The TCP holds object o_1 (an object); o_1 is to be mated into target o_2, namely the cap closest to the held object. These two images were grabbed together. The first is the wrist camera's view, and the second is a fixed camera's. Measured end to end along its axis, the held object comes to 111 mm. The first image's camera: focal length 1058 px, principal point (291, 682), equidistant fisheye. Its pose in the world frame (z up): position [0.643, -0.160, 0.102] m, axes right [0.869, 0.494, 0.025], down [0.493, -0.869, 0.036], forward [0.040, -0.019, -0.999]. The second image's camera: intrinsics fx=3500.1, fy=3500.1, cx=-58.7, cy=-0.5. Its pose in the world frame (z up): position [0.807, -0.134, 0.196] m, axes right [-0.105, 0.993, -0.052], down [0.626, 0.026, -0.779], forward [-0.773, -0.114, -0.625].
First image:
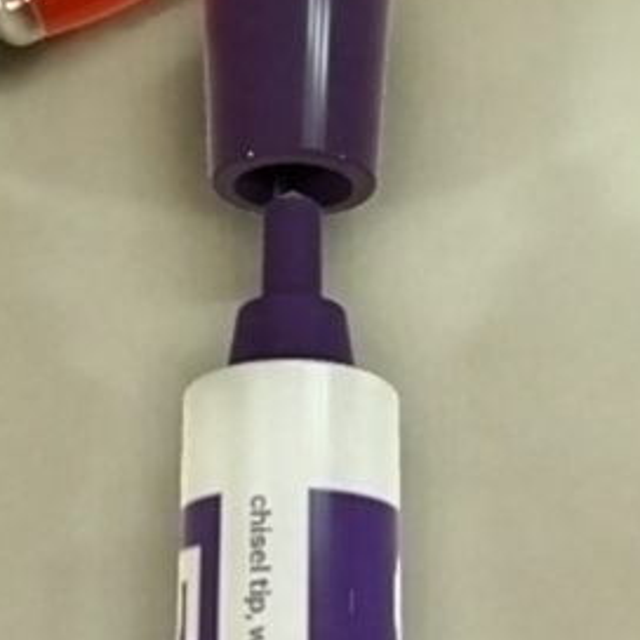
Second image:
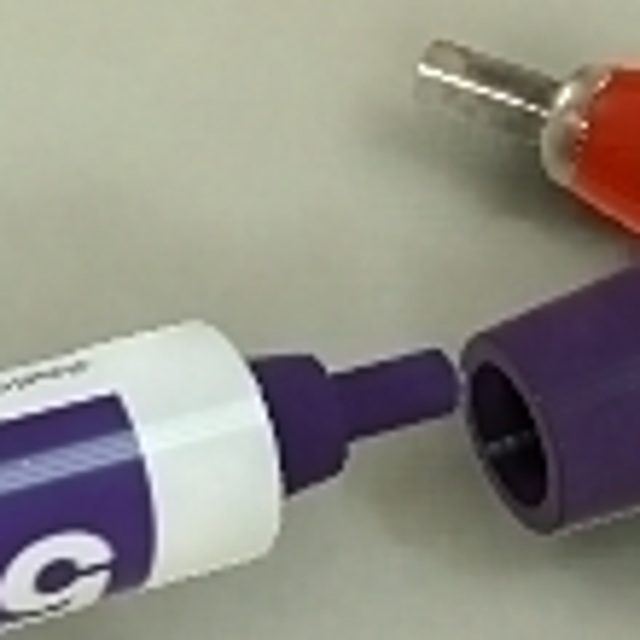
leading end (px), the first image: (292, 191)
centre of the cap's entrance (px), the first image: (293, 187)
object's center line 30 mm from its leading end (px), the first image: (290, 529)
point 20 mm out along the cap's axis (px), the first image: (289, 391)
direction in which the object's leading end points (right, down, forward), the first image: [0.01, -1.00, 0.07]
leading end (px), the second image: (465, 374)
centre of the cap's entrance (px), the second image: (508, 435)
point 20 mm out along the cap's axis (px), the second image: (263, 523)
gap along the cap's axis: 3.8 mm
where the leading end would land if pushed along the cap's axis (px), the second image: (511, 358)
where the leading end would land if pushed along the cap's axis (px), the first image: (293, 152)
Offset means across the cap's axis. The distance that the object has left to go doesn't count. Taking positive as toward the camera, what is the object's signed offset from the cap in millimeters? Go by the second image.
+5.8 mm
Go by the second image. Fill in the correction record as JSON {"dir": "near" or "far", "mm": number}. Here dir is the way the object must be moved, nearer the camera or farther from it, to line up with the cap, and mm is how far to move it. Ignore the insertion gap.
{"dir": "far", "mm": 5.8}
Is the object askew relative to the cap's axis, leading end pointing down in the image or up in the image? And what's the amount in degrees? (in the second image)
down, 4°
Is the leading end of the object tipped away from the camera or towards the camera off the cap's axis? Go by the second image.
away
